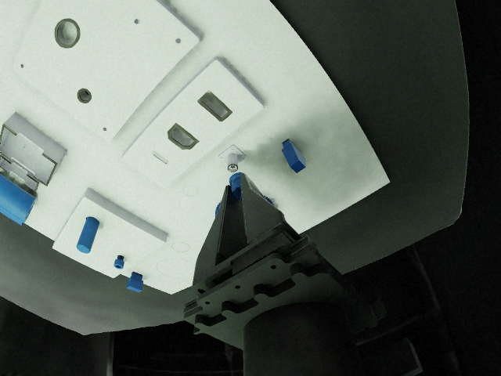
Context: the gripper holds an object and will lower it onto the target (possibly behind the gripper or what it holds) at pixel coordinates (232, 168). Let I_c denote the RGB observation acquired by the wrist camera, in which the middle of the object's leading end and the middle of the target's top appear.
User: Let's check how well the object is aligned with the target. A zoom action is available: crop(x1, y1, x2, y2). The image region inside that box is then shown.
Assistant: crop(200, 120, 300, 220)
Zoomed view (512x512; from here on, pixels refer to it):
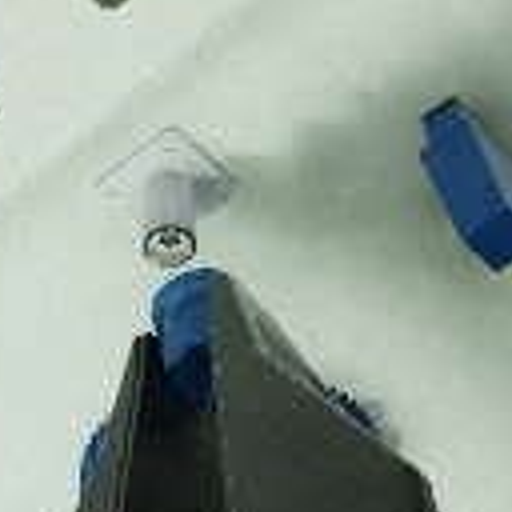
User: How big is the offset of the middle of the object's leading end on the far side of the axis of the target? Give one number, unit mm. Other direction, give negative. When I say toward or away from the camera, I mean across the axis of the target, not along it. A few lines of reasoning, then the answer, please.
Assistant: Leading end at (198, 304), target at (169, 248)
Gap along the axis ≈ 11.2 mm
Pushed straight on, it lands at (195, 256)
Its miss has a component of 9.3 px farther from the camera
Scale that way ≈ 4.9 px/mm
Offset = 9.3 / 4.9 = 1.9 mm
Final answer: 1.9
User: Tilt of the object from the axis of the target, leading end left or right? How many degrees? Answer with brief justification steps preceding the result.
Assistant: Leading end at (198, 304)
10 mm back along its center line: (209, 348)
If it were straight, that would be at (201, 351)
The difference has a component of 8.8 px right
At about 6.92 px/mm, that's 8.8 / 6.92 = 1.3 mm
Its back end leans asin(1.3 / 10) = 7° that way, so its leading end points left
Final answer: Left, 7°
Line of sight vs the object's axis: 41°
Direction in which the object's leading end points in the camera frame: [-0.20, -0.65, 0.73]
